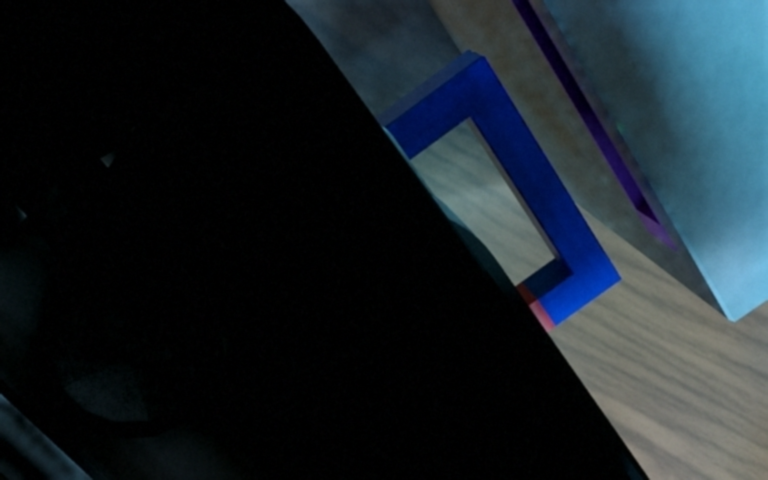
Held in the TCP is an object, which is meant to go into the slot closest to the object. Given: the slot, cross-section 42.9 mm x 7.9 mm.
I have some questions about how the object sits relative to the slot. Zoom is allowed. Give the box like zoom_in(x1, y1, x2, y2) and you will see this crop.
zoom_in(308, 0, 768, 460)
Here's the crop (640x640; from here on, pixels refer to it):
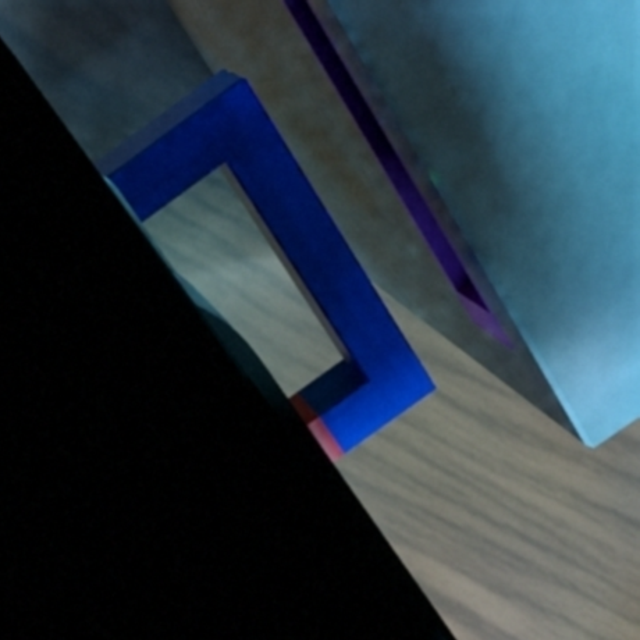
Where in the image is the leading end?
(335, 234)
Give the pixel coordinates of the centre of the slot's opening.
(380, 145)
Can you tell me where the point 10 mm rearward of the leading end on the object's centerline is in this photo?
(258, 290)
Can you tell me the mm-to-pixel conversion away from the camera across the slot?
2.2
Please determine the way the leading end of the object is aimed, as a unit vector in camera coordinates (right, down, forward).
[0.81, -0.59, -0.05]
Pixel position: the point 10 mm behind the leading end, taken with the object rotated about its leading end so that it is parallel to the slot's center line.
(257, 289)
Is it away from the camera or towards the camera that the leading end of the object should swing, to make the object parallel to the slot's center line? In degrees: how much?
1 degree towards
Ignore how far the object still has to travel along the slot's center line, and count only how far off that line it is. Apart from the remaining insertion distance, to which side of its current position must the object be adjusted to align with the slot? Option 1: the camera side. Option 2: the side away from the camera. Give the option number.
1
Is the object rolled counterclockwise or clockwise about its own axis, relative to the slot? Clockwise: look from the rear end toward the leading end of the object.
clockwise
